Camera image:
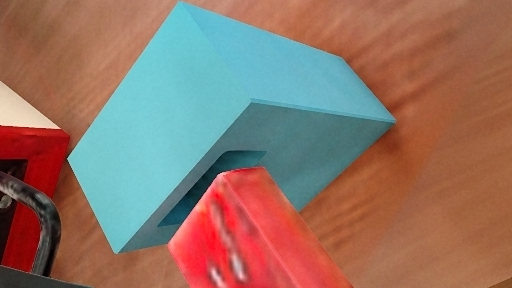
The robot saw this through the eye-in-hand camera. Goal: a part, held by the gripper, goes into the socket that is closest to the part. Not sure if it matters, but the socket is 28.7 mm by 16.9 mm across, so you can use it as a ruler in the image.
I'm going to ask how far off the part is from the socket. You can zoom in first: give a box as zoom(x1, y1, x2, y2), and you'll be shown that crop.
zoom(90, 58, 320, 288)
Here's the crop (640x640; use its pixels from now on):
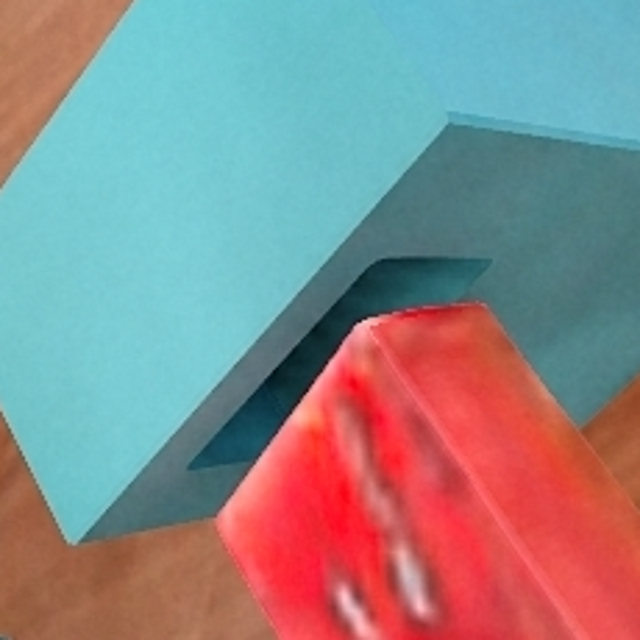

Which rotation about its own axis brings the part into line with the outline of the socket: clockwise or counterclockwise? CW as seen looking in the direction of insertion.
clockwise

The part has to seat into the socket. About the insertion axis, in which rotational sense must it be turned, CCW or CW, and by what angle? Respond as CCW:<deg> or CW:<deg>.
CW:7

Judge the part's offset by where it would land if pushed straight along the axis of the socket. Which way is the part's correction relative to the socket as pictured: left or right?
Right

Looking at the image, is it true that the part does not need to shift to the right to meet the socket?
No

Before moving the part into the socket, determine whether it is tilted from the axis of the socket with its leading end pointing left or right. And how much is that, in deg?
1° left

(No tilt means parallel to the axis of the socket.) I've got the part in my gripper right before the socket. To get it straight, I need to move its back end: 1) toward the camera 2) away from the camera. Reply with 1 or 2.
2

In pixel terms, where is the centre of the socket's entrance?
(340, 364)

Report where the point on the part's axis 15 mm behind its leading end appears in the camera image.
(436, 550)

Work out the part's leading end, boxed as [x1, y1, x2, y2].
[204, 294, 485, 520]

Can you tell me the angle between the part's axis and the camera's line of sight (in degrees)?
67

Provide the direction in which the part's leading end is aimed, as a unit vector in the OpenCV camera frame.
[-0.54, -0.72, 0.43]

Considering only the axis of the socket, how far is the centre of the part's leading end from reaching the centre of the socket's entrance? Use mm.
3.8 mm

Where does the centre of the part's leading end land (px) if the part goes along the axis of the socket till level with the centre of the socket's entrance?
(322, 373)

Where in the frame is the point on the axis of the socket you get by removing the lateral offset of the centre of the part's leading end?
(362, 398)
